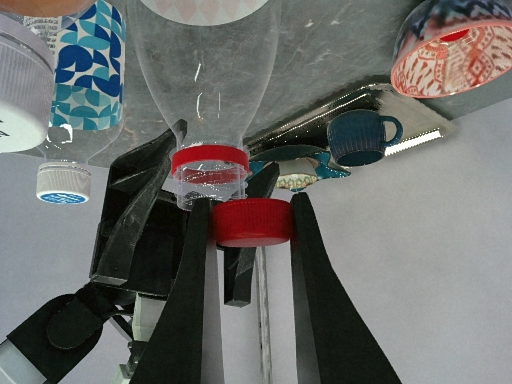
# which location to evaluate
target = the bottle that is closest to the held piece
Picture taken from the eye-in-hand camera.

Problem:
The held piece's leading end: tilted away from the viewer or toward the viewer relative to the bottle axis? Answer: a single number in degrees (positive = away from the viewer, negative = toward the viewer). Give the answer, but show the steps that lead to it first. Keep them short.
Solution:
Leading end at [252, 207]
10 mm back along its center line: [253, 235]
If it were straight, that would be at [253, 235]
The difference has a component of 0.0 px away from the viewer
At about 0.48 px/mm, that's 0.0 / 0.48 = 0.0 mm
Its back end leans asin(0.0 / 10) = 0° that way
Answer: 0
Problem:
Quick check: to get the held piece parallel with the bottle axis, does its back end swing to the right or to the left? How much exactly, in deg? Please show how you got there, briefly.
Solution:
Leading end at [252, 207]
10 mm back along its center line: [253, 235]
If it were straight, that would be at [253, 235]
The difference has a component of 0.3 px to the left
At about 2.79 px/mm, that's 0.3 / 2.79 = 0.1 mm
Its back end leans asin(0.1 / 10) = 1° that way, so its leading end points to the right
Answer: Right, 1 degree
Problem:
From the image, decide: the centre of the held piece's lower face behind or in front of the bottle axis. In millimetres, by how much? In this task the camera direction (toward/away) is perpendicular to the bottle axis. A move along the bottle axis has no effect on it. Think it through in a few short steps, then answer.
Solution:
Leading end at [252, 207], bottle at [211, 204]
Gap along the axis ≈ 1.1 mm
Pushed straight on, it lands at [252, 204]
Its miss has a component of 1.9 px away from the viewer
Scale that way ≈ 0.67 px/mm
Offset = 1.9 / 0.67 = 2.8 mm
Answer: Behind, 2.8 mm
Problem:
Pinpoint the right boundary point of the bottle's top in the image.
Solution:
[245, 203]
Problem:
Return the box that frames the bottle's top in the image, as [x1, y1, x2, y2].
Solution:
[176, 195, 245, 212]
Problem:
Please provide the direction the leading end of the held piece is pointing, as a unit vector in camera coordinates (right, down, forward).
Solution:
[-0.05, -0.96, 0.27]
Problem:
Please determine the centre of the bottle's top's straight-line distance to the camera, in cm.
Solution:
13.9 cm
